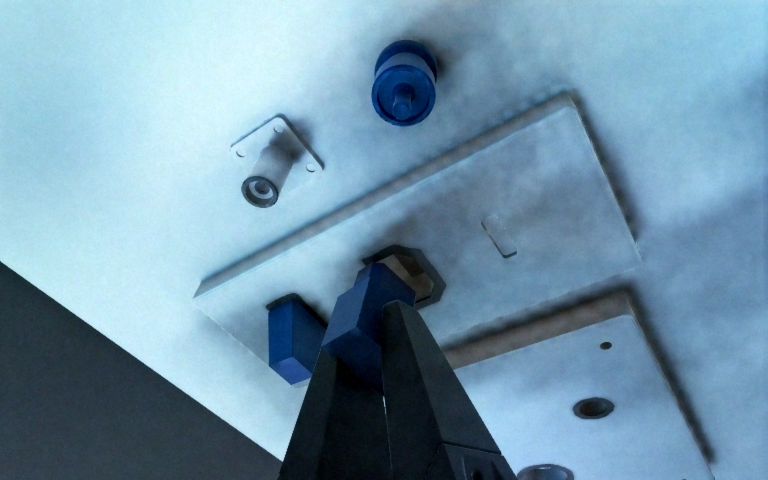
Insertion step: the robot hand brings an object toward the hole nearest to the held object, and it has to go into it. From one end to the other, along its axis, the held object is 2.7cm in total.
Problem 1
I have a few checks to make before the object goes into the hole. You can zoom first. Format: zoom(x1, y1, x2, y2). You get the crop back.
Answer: zoom(300, 220, 490, 410)
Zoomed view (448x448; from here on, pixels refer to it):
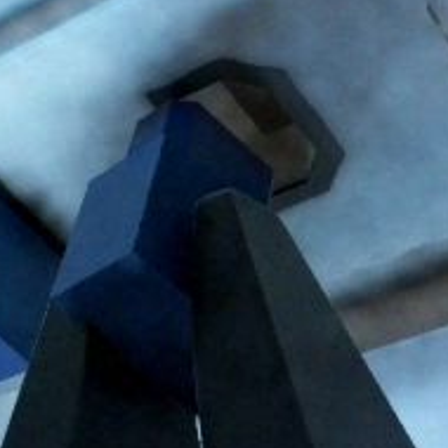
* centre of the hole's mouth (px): (256, 137)
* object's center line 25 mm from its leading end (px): (171, 326)
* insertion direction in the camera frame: [0.08, -0.62, 0.78]
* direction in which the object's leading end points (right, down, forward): [0.16, -0.60, 0.79]
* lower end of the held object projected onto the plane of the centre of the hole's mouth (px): (213, 131)
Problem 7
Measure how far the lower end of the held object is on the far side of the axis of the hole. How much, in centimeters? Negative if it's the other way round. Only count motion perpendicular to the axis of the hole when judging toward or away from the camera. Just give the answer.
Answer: 0.0
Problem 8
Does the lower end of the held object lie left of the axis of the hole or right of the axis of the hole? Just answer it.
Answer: left
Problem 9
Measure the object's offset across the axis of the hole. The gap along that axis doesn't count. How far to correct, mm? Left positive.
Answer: -5 mm
